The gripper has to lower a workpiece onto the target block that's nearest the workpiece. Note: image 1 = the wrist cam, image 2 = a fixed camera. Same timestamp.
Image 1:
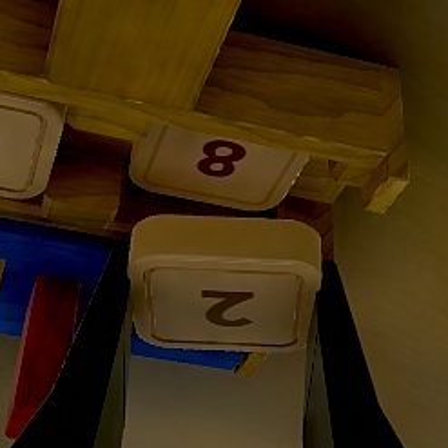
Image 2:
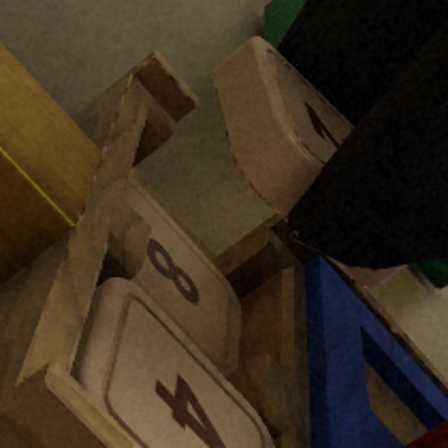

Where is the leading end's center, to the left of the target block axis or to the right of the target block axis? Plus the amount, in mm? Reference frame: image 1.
right, 1.7 mm
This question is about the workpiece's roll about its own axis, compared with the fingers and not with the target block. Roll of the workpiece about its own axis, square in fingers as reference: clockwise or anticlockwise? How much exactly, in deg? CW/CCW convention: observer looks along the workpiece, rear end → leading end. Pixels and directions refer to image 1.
anticlockwise, 2°
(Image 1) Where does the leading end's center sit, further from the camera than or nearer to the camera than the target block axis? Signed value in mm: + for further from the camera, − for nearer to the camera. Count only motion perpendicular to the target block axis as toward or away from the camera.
+0.2
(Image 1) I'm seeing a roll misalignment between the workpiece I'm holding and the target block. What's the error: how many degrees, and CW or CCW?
16° CCW
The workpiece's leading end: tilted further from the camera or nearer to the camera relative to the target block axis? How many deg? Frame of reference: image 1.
further, 2°
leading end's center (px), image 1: (226, 265)
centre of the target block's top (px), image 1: (221, 160)
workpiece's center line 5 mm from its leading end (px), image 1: (224, 294)
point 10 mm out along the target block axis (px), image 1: (218, 210)
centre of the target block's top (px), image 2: (174, 272)
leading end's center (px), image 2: (290, 178)
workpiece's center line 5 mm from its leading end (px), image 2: (321, 154)
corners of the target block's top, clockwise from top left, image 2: (115, 155), (245, 296), (239, 402), (86, 241)
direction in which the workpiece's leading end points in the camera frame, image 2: [-0.73, 0.59, 0.34]
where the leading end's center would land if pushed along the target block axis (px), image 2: (174, 265)
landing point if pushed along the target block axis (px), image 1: (231, 161)
